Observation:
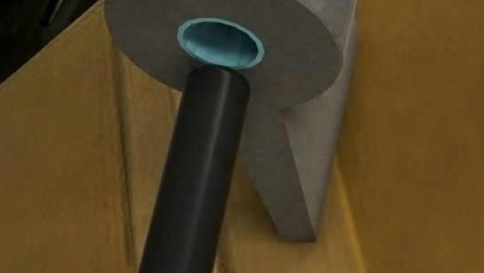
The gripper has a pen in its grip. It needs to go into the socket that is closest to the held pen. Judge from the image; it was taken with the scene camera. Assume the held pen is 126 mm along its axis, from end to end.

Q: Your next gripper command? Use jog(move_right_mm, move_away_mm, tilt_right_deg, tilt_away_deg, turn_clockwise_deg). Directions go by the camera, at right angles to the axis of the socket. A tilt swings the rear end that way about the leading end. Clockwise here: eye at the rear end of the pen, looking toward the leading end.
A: jog(-1.4, -0.7, -3, -3, 0)
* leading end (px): [220, 76]
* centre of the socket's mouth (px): [220, 44]
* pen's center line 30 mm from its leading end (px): [179, 253]
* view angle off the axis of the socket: 58°
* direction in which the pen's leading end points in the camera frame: [0.21, -0.88, 0.43]
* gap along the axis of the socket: 5 mm
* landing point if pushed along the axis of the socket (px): [228, 49]
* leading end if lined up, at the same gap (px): [212, 71]
